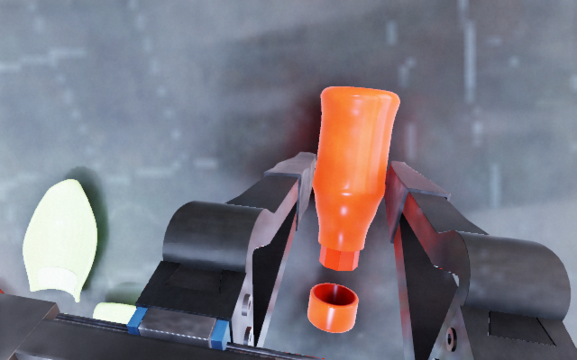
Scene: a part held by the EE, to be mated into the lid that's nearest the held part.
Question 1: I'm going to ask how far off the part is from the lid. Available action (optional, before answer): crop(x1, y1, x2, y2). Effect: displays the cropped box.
crop(260, 140, 450, 330)
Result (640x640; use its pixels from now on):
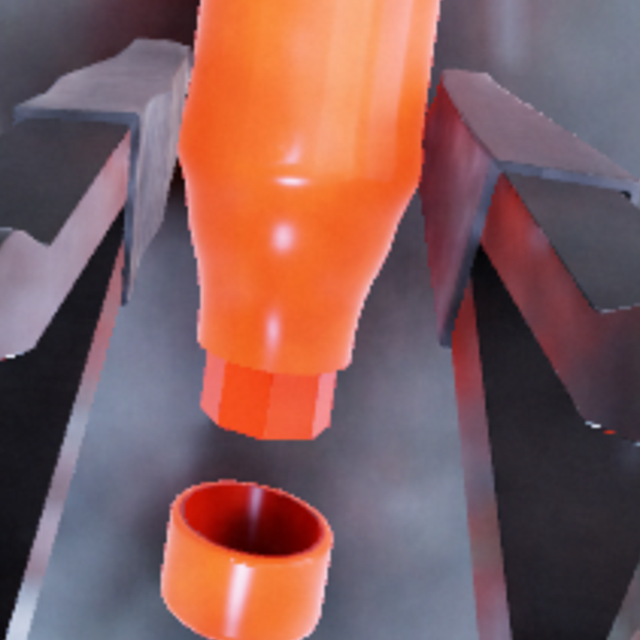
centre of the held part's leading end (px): (264, 415)
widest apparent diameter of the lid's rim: 139 px
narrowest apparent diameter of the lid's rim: 66 px
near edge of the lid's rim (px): (246, 553)
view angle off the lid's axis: 63 deg
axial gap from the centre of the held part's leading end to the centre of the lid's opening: 12.9 mm
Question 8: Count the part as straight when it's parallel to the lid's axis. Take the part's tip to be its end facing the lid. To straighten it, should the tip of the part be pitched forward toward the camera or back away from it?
The tip should be pitched back away from the camera.
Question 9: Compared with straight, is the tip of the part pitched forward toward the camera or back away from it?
The tip is pitched forward toward the camera.
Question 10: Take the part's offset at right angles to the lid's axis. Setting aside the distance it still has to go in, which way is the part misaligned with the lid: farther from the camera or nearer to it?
Farther
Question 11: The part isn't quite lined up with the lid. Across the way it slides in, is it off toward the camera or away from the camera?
away
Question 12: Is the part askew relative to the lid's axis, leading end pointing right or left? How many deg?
right, 1 deg
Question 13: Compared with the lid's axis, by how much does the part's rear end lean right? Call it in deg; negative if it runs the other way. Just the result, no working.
-1
